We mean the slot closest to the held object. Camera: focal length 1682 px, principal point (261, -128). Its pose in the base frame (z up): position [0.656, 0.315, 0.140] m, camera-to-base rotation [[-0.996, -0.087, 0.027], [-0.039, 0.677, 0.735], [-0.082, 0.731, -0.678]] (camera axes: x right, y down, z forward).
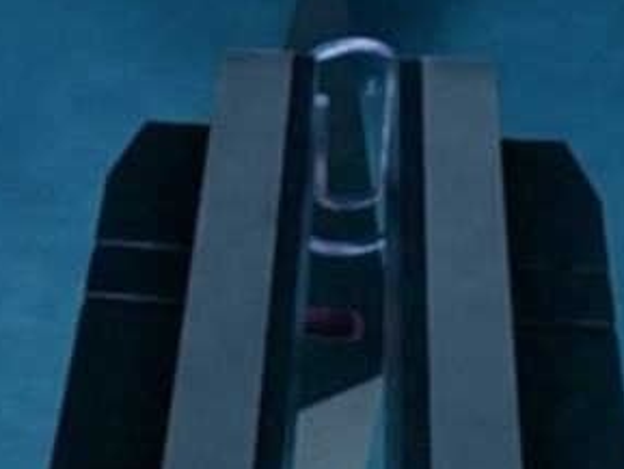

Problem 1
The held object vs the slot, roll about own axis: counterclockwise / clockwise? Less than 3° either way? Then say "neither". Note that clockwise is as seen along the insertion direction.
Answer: Counterclockwise
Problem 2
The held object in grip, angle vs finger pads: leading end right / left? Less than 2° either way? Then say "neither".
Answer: neither
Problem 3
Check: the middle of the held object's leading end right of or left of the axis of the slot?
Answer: Right
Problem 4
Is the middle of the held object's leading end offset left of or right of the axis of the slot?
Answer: Right
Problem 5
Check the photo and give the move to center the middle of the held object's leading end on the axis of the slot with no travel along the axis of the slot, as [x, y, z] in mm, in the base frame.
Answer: [3.3, 0.0, 0.7]
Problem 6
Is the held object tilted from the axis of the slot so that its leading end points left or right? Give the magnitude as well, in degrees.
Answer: Right, 3.1°
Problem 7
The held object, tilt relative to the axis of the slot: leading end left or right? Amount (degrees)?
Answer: Right, 3.1°
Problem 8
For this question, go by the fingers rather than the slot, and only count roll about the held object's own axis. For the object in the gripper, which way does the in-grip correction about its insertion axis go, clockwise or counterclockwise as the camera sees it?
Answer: clockwise
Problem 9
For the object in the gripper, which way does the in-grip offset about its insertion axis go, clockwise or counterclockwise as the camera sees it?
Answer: counterclockwise
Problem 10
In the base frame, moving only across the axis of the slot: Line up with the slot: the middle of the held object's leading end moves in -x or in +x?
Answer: +x
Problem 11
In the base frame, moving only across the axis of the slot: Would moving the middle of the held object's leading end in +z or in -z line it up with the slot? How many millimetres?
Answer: +z, 0.7 mm
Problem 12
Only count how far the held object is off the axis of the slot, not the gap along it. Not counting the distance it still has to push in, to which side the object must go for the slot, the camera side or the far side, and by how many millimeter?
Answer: To the camera side, 0.9 mm.
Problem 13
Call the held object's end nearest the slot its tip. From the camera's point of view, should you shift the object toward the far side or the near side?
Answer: The near side
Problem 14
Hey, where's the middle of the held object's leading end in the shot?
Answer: (347, 251)
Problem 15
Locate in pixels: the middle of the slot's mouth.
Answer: (299, 321)
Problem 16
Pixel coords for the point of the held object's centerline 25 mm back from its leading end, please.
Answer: (355, 71)
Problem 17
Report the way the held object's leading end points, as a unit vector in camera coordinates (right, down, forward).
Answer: [0.01, 0.68, 0.73]
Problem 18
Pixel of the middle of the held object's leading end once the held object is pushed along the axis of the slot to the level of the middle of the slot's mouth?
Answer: (337, 317)
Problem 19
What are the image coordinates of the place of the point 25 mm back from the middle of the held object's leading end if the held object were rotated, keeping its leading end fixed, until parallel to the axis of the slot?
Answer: (374, 72)
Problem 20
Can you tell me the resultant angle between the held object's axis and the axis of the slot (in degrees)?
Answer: 3.1°
